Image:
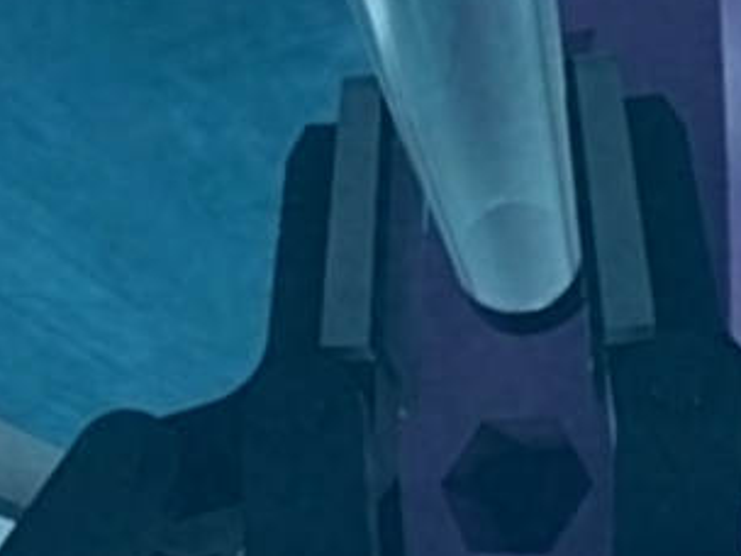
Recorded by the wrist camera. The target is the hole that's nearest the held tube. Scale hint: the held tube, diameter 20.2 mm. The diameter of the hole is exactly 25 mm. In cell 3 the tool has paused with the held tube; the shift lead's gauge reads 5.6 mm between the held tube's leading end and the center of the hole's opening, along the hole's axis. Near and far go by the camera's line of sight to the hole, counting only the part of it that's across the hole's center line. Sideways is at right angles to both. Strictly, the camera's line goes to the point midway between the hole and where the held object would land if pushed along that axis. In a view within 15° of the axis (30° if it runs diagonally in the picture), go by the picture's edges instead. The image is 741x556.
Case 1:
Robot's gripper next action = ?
Swing the held tube's rear end 10° to the left and 17° away from the viewer, pivoting on its leading end. Then guide it straight in.
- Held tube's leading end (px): (517, 253)
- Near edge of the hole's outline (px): (580, 310)
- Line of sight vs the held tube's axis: 20°
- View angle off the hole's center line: 33°
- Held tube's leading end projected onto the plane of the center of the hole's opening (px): (530, 267)
